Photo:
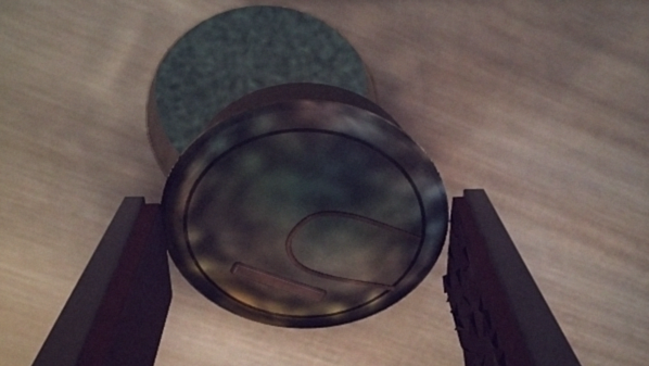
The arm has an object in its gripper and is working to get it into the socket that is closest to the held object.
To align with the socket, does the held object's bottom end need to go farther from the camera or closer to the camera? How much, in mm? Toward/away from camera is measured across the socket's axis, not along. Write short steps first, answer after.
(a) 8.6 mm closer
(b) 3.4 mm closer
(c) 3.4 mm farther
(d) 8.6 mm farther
Leading end at (303, 183), socket at (263, 121)
Gap along the axis ≈ 11.6 mm
Pushed straight in, it lands at (299, 158)
Its miss has a component of 40.4 px farther from the camera
Scale that way ≈ 4.72 px/mm
Offset = 40.4 / 4.72 = 8.6 mm
Final answer: a
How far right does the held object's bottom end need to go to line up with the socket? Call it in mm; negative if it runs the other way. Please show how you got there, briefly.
Leading end at (303, 183), socket at (263, 121)
Gap along the axis ≈ 11.6 mm
Pushed straight in, it lands at (299, 158)
Its miss has a component of 30.8 px right
Scale that way ≈ 5.1 px/mm
Offset = 30.8 / 5.1 = 6.0 mm
Final answer: -6.0
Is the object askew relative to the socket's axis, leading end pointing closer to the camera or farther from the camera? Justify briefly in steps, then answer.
Leading end at (303, 183)
10 mm back along its center line: (303, 216)
If it were straight, that would be at (307, 208)
The difference has a component of 8.2 px farther from the camera
At about 5.07 px/mm, that's 8.2 / 5.07 = 1.6 mm
Its rear end leans asin(1.6 / 10) = 9° that way, so its leading end points closer to the camera
Final answer: closer
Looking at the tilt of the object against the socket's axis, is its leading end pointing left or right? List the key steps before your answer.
Leading end at (303, 183)
10 mm back along its center line: (303, 216)
If it were straight, that would be at (307, 208)
The difference has a component of 5.2 px left
At about 5.73 px/mm, that's 5.2 / 5.73 = 0.9 mm
Its rear end leans asin(0.9 / 10) = 5° that way, so its leading end points right
Final answer: right
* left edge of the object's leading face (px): (190, 191)
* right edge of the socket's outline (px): (378, 107)
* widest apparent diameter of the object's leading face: 229 px
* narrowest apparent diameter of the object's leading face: 187 px
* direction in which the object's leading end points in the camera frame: [0.01, -0.59, 0.81]
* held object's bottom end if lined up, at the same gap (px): (265, 145)
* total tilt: 11°
